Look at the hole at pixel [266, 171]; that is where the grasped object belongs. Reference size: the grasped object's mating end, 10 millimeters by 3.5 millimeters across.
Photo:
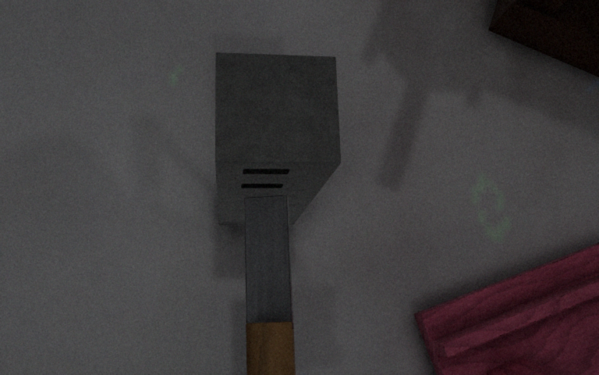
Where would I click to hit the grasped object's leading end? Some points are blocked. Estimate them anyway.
(266, 197)
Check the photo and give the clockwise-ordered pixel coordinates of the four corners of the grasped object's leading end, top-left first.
(243, 197), (286, 194), (288, 197), (246, 200)
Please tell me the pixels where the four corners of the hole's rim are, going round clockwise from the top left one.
(243, 168), (290, 169), (287, 174), (242, 174)
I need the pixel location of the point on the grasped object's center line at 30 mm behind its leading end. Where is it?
(270, 331)
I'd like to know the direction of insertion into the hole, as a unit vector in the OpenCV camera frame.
[-0.03, -0.97, 0.23]
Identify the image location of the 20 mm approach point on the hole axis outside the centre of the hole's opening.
(267, 252)
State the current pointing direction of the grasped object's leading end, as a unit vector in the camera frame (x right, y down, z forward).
[-0.04, -0.97, 0.23]
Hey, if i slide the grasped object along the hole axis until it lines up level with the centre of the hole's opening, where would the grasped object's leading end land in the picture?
(265, 164)
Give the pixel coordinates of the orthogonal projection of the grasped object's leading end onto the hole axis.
(266, 202)
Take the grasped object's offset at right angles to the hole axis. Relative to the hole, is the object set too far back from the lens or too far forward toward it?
Too far forward toward the lens, 6.1 mm.
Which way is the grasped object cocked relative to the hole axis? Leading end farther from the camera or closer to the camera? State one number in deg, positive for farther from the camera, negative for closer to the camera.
0
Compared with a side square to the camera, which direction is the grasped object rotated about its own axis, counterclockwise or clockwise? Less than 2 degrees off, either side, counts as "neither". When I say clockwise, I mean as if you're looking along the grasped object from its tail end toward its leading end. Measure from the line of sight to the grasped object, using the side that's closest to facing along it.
Counterclockwise
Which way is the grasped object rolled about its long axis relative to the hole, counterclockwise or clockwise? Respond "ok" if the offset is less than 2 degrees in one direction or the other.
Counterclockwise
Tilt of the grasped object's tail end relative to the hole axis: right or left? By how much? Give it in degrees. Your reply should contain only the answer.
Right, 1 degree
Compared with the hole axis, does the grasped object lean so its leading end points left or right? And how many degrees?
Left, 1 degree
